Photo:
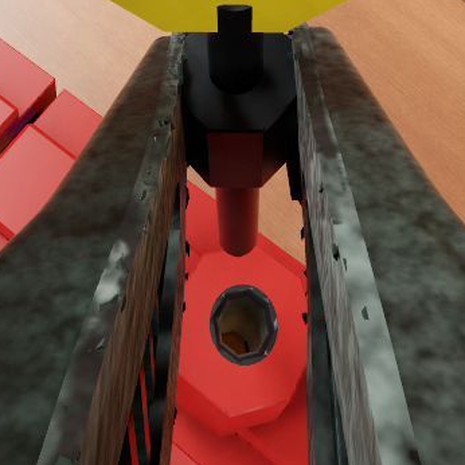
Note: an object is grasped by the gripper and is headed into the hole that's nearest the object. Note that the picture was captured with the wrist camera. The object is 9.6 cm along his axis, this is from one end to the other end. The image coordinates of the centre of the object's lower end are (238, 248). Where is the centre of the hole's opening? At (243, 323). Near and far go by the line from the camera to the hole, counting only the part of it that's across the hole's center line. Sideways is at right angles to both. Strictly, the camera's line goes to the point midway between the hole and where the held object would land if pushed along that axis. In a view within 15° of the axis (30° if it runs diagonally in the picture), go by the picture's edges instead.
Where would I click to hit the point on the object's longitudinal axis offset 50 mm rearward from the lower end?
(236, 87)

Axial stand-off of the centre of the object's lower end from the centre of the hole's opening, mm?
12 mm

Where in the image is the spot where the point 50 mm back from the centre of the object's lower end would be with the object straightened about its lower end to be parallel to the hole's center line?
(291, 94)

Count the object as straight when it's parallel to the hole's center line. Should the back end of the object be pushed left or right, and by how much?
Right, 7°

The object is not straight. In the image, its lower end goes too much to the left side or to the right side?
right

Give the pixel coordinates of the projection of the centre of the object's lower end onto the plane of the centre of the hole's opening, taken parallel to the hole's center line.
(229, 273)

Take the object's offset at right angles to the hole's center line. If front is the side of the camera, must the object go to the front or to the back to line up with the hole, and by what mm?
To the front, 5 mm.
